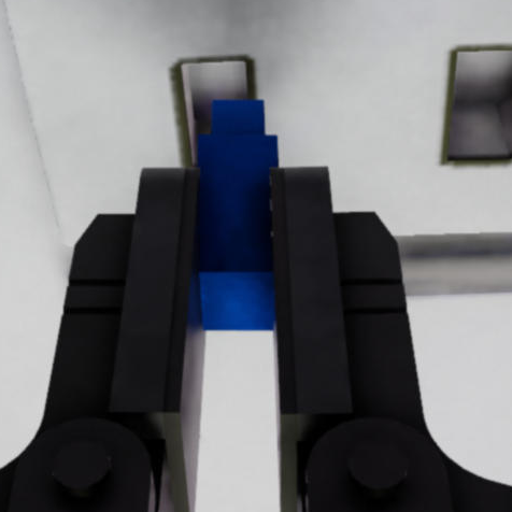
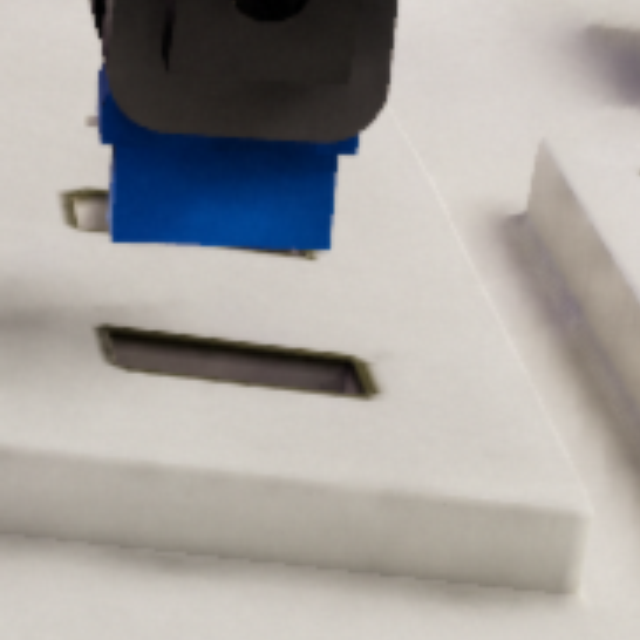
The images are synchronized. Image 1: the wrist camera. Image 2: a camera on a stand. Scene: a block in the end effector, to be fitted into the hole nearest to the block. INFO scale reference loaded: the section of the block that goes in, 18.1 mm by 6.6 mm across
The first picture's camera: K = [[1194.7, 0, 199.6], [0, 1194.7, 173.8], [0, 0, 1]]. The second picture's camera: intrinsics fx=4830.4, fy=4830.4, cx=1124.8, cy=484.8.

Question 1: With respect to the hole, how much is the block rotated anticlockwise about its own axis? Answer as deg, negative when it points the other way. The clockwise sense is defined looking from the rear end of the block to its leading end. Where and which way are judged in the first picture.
-1
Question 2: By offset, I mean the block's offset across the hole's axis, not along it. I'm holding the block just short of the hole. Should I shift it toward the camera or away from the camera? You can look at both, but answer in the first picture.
I should shift it away from the camera.
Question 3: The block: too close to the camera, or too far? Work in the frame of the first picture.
Too close
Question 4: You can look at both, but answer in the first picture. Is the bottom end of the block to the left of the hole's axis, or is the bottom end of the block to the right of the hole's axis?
right
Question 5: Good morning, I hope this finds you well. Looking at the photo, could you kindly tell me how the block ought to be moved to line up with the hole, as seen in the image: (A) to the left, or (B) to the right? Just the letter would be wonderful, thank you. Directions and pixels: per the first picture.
A
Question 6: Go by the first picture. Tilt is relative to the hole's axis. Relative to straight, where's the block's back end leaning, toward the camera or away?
It's leaning toward the camera.
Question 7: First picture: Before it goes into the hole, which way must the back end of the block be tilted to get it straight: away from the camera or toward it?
The back end must be tilted 6° away from the camera.
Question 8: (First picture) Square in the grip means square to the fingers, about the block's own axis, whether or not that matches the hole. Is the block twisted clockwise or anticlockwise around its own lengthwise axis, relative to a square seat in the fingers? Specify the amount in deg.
anticlockwise, 1 deg
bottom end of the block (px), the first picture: [240, 154]
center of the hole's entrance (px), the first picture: [218, 119]
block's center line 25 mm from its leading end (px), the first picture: [241, 296]
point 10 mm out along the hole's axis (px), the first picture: [218, 172]
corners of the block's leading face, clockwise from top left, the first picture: [211, 99], [264, 97], [267, 205], [219, 207]
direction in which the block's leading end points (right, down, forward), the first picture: [0.02, -0.65, 0.76]
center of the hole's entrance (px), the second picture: [237, 361]
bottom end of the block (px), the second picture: [218, 234]
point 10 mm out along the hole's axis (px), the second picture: [257, 247]
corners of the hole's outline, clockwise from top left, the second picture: [107, 329], [351, 359], [366, 394], [118, 364]
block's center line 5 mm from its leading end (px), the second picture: [222, 176]
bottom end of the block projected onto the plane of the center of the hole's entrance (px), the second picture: [198, 345]
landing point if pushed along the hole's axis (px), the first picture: [239, 103]
